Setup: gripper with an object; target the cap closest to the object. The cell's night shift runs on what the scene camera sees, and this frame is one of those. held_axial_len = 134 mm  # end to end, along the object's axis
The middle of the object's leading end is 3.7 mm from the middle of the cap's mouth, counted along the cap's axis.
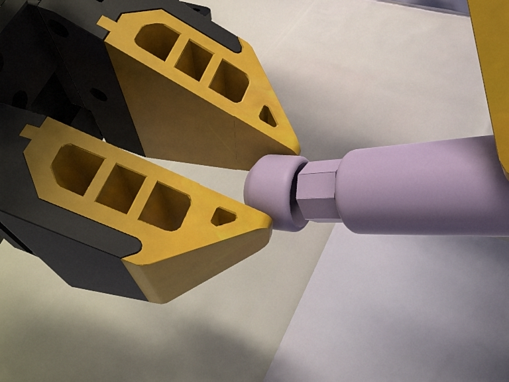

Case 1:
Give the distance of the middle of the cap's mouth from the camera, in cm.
13.7 cm

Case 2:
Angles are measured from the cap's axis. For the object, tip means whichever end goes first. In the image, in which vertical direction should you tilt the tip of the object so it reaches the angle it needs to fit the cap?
Up

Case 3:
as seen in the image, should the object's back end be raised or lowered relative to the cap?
it should be lowered.

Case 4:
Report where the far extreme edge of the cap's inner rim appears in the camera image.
(315, 195)

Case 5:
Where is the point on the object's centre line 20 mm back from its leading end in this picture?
(381, 189)

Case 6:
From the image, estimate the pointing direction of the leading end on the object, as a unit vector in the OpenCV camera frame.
[-0.77, 0.04, 0.64]

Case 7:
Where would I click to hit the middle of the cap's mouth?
(303, 194)

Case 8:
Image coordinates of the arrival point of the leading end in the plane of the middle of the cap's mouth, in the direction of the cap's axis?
(300, 191)

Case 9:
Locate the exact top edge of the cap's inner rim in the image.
(306, 161)

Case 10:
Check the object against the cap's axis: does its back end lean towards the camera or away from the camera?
towards

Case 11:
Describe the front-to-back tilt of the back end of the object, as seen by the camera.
Leaning toward the camera

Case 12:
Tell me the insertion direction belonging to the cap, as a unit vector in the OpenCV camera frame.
[-0.87, -0.08, 0.48]

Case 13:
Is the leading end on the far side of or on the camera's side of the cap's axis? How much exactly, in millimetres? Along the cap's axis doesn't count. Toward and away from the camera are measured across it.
2.0 mm to the camera's side

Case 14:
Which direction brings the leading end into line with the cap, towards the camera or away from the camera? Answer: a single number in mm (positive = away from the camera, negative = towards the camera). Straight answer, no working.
2.0
